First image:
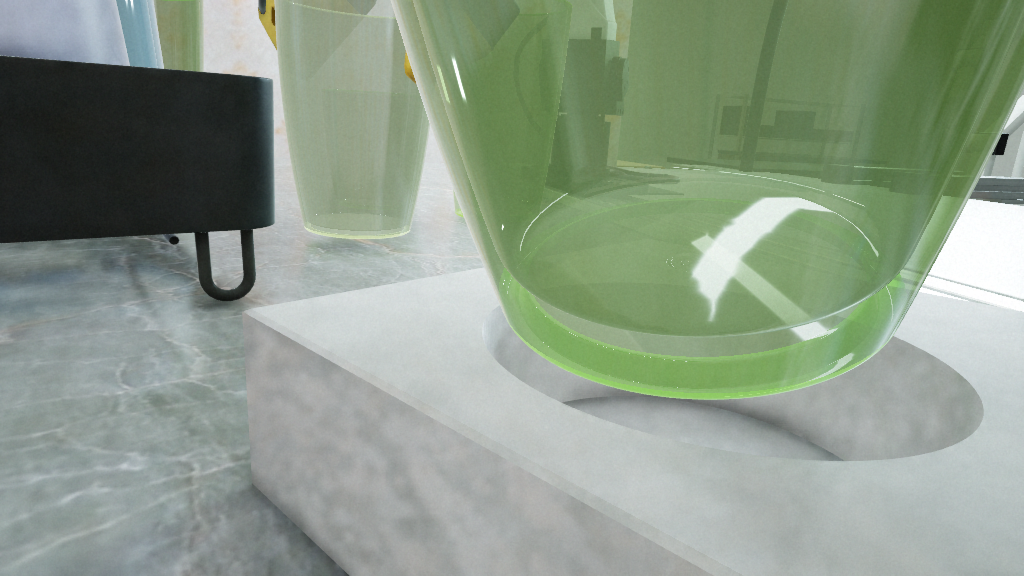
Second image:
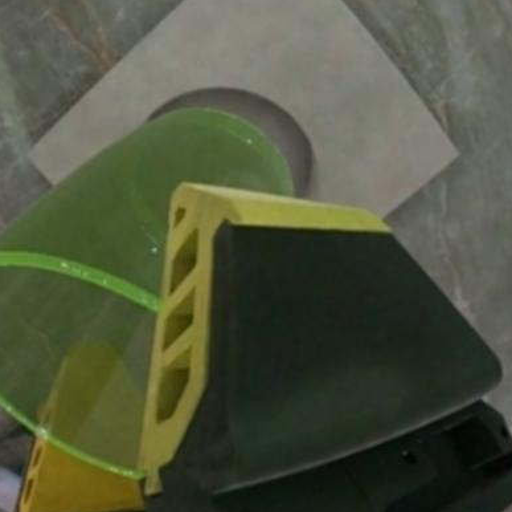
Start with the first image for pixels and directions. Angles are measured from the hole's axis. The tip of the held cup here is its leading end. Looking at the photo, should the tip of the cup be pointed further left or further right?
It should be pointed further left.
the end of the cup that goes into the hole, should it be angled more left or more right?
left
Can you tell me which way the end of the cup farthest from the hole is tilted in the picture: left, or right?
Left
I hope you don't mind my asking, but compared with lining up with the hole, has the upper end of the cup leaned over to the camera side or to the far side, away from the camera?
Camera side
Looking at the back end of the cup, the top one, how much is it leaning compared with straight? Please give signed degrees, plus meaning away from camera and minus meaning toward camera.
-17.0°
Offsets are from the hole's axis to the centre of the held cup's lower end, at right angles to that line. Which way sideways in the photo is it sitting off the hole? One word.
left
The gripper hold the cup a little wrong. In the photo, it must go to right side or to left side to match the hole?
Right side
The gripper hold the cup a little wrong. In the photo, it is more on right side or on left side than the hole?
Left side
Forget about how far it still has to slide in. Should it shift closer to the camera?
Yes
